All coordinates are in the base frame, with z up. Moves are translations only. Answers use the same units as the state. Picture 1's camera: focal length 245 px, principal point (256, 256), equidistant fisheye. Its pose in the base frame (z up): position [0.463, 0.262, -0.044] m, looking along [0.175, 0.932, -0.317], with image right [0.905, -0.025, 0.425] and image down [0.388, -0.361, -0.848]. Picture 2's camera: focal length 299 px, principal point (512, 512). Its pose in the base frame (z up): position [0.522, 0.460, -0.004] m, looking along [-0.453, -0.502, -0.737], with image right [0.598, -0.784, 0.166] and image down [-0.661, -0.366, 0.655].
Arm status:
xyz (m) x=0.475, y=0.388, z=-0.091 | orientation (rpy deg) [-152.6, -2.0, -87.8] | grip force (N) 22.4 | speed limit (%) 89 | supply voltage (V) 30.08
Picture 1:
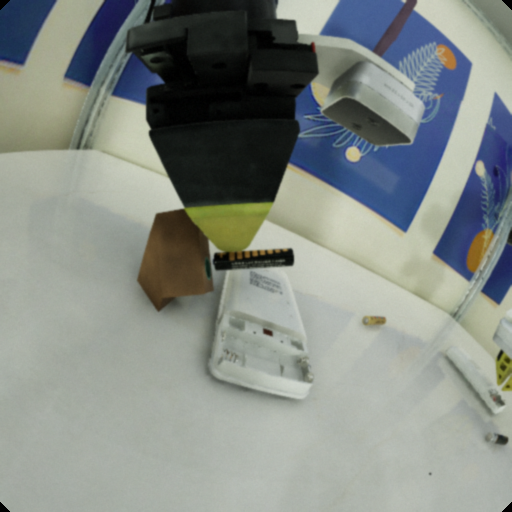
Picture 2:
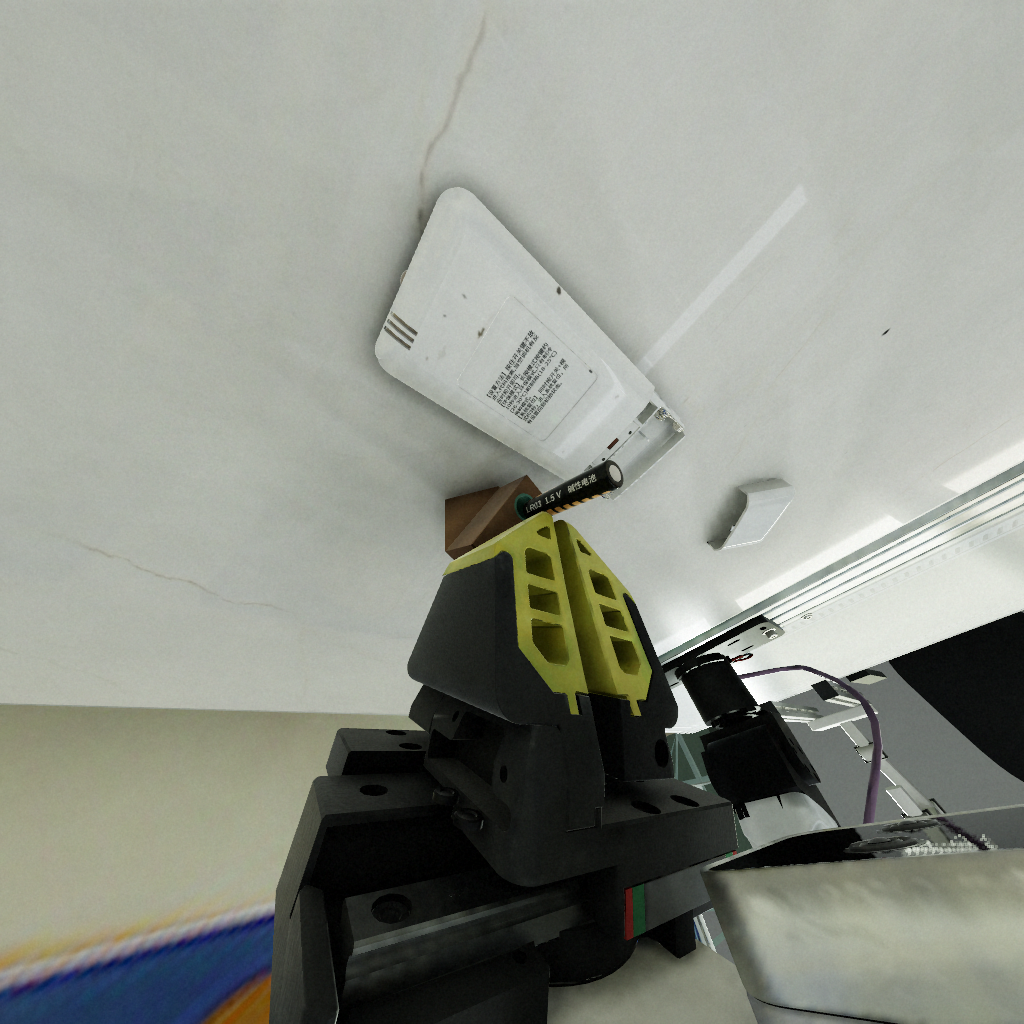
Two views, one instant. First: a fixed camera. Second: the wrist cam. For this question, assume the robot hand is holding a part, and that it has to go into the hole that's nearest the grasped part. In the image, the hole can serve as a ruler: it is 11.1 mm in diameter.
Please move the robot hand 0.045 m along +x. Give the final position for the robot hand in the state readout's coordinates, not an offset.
x=0.520, y=0.388, z=-0.091

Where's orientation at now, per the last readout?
[-152.6, -2.0, -87.8]
